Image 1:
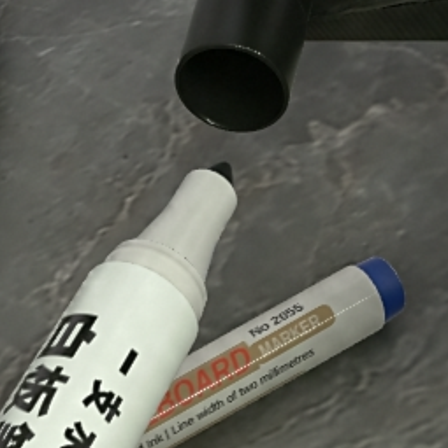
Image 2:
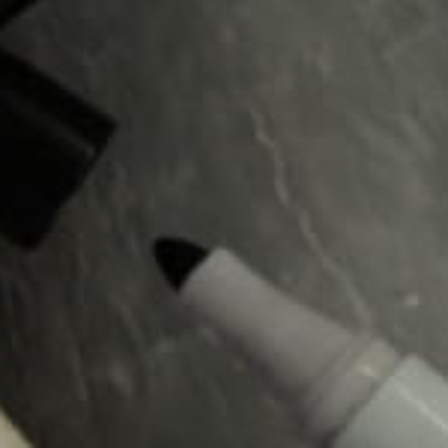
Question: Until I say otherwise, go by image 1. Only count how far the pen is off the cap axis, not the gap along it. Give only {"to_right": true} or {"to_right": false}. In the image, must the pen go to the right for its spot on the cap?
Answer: {"to_right": false}
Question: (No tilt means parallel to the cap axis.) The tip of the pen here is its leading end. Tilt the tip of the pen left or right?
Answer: Left
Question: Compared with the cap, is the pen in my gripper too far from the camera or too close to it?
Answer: It's too far from the camera.
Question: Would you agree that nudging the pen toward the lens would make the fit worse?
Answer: No
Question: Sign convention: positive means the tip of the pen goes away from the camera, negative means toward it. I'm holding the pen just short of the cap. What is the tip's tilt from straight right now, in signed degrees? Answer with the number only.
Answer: 7
